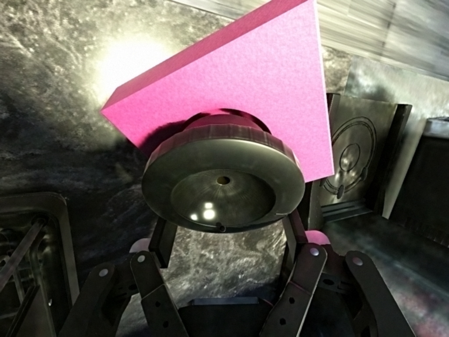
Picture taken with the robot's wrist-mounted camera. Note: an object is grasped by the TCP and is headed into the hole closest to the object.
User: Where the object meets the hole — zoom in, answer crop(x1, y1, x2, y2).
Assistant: crop(140, 80, 310, 250)
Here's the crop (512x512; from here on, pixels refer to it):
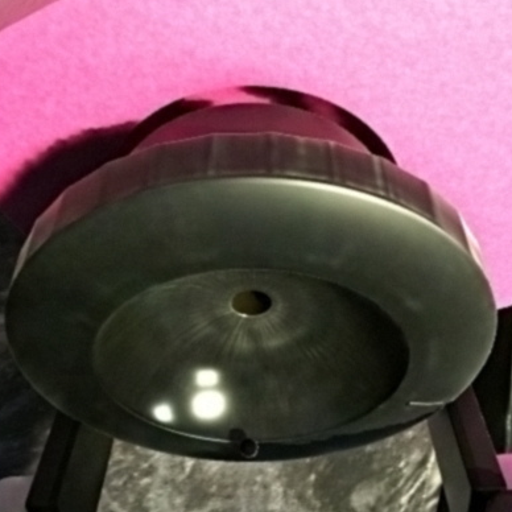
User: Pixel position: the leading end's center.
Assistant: (251, 218)
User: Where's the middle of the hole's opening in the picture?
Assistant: (249, 223)
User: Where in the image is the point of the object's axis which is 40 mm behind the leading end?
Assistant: (251, 363)
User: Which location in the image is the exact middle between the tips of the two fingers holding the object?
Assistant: (264, 359)
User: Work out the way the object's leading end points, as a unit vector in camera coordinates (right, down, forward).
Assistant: [-0.01, -0.75, 0.67]
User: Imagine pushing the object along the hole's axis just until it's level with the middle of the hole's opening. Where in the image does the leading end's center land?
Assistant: (250, 214)
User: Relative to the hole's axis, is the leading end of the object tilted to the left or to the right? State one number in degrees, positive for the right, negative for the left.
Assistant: +1.5
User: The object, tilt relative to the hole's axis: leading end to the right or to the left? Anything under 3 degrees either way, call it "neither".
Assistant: neither
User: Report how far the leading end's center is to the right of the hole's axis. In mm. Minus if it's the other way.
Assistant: +0.5
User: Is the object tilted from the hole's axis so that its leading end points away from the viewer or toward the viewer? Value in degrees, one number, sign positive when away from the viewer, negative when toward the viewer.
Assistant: -1.1
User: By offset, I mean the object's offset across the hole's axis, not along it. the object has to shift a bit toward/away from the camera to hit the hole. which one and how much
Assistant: away, 3.0 mm
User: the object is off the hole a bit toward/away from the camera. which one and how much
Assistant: toward, 3.0 mm
